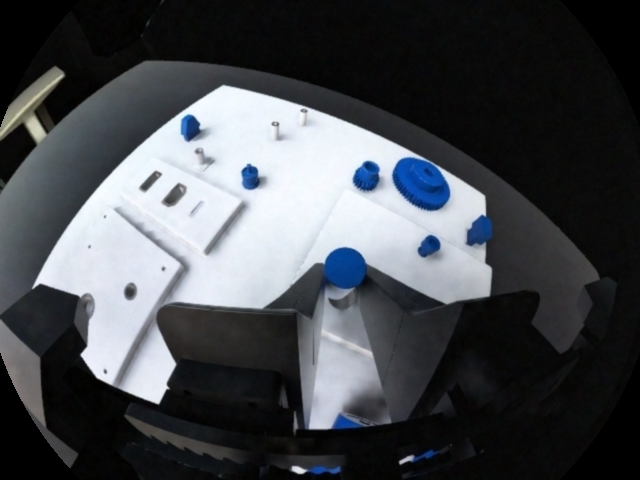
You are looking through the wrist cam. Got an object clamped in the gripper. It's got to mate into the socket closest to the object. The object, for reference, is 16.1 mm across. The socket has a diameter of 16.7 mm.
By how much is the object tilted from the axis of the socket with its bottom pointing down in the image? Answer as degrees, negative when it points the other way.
-9

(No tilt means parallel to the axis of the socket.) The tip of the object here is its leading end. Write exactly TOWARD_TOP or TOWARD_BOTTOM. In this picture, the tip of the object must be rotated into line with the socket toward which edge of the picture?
TOWARD_BOTTOM

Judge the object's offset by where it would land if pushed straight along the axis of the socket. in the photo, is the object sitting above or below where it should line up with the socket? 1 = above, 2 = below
1

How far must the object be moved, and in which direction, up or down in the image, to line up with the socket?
4 mm down

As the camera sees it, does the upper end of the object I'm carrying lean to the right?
No

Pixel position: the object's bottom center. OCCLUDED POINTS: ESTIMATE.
[335, 285]

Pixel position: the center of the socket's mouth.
[341, 296]

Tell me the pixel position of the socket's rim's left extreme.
[328, 295]

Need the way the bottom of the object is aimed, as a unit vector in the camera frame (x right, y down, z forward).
[-0.01, 0.33, 0.94]

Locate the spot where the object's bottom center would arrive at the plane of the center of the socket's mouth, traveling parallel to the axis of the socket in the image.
[332, 290]

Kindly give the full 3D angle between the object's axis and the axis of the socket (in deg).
12°
